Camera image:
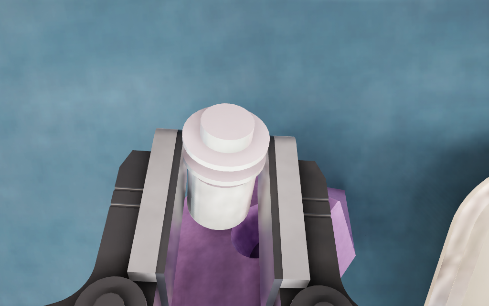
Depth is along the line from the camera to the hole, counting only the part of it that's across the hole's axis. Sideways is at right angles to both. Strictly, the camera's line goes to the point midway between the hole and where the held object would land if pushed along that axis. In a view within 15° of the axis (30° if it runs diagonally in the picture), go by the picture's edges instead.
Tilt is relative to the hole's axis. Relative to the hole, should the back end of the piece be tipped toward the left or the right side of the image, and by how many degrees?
Toward the left side, 21.9 degrees

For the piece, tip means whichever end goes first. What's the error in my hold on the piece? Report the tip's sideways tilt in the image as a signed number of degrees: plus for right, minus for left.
-21.9°

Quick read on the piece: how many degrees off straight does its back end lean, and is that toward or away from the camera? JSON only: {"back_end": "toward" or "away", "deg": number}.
{"back_end": "toward", "deg": 12.5}

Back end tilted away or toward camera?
toward

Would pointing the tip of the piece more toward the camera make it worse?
No

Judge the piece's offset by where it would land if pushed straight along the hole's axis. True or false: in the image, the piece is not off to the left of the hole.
False

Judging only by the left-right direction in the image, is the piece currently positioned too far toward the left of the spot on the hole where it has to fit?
Yes

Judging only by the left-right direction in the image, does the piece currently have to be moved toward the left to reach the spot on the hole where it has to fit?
No

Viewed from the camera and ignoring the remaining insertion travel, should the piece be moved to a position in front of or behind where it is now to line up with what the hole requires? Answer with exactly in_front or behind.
in_front

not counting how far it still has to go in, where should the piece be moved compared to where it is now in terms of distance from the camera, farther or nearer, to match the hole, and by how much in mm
nearer, 6.2 mm
